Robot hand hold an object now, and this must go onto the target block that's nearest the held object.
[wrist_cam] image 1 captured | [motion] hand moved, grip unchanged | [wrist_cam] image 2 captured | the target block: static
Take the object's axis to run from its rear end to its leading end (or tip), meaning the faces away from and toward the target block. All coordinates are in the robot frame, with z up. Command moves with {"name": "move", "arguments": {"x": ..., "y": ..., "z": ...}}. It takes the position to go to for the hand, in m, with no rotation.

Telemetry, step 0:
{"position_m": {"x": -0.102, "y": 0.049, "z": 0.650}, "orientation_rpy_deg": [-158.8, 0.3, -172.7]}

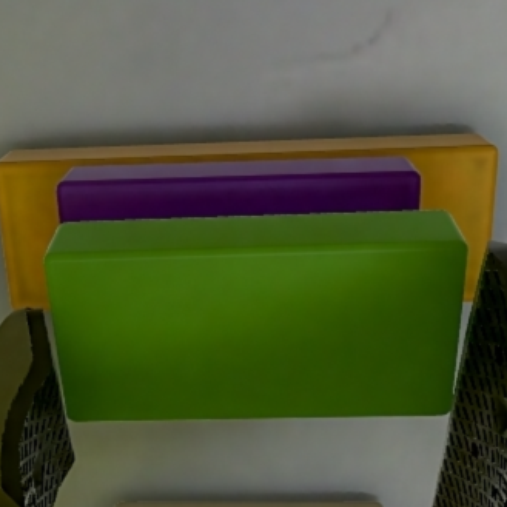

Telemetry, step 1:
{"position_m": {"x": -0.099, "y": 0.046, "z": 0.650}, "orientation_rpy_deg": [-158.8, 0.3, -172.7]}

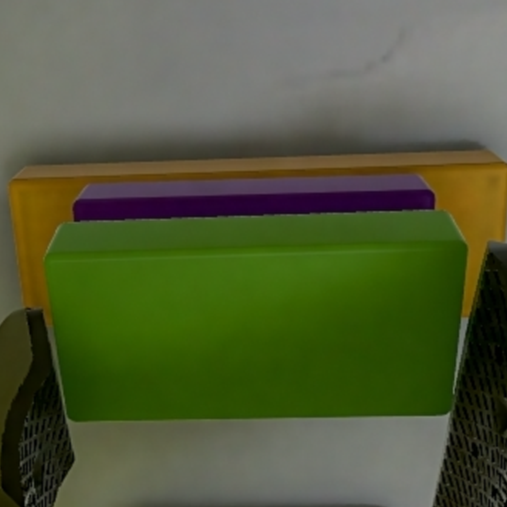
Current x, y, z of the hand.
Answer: {"x": -0.099, "y": 0.046, "z": 0.650}
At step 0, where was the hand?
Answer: {"x": -0.102, "y": 0.049, "z": 0.650}
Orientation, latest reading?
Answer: [-158.8, 0.3, -172.7]
